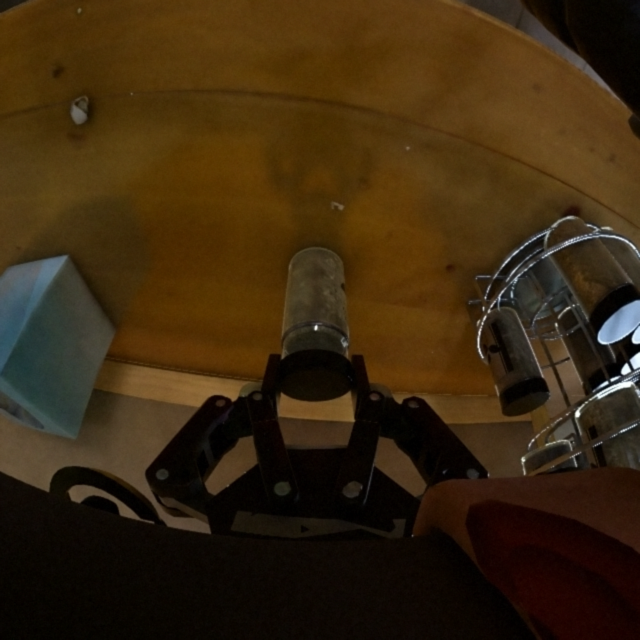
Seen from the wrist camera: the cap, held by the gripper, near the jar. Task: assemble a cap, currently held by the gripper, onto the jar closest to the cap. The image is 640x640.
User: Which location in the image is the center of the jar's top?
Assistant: (315, 360)

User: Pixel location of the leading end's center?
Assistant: (314, 368)

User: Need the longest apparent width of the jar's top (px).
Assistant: 66 px

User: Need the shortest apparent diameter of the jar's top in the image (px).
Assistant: 37 px

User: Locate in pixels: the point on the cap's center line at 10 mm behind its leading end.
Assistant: (315, 383)

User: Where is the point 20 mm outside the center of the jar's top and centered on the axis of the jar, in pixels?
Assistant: (314, 389)

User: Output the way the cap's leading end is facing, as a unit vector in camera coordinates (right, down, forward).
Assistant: [-0.02, -0.79, 0.61]

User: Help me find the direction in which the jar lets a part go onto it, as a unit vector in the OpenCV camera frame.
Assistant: [0.00, -0.75, 0.66]

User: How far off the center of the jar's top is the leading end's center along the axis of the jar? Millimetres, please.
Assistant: 4 mm

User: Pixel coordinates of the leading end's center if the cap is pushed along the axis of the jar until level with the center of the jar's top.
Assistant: (315, 362)

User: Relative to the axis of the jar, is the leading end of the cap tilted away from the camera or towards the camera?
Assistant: towards

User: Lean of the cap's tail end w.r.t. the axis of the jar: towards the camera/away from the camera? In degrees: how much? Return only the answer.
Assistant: away, 4 deg

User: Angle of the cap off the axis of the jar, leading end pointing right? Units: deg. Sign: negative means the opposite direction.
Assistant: -1
